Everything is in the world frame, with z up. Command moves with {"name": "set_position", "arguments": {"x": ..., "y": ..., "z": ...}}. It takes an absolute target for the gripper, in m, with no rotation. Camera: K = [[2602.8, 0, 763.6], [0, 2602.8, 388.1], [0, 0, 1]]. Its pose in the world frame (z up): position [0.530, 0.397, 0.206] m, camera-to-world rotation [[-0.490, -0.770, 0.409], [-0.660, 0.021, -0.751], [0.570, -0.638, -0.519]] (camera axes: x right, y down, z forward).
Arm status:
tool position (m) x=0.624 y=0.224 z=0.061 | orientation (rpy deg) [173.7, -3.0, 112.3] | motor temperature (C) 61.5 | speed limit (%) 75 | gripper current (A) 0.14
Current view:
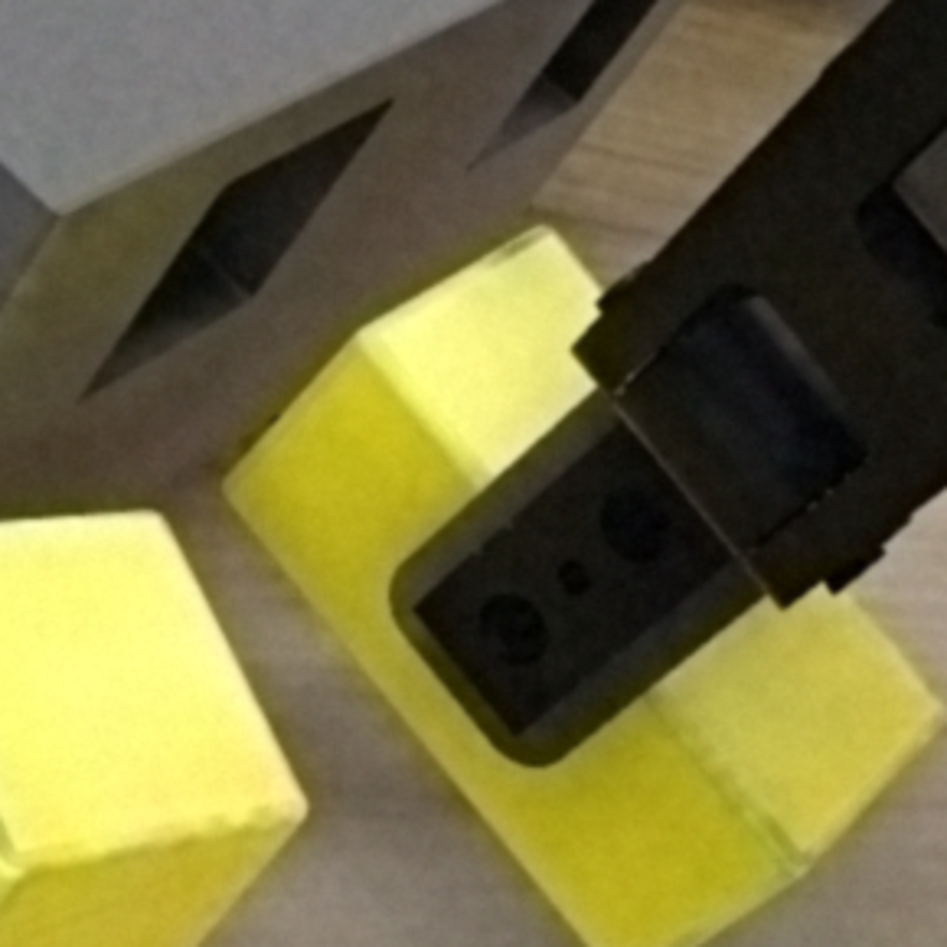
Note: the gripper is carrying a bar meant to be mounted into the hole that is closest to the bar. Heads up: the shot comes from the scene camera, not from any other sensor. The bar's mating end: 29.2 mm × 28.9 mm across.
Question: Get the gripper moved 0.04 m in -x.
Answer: {"name": "set_position", "arguments": {"x": 0.584, "y": 0.224, "z": 0.061}}
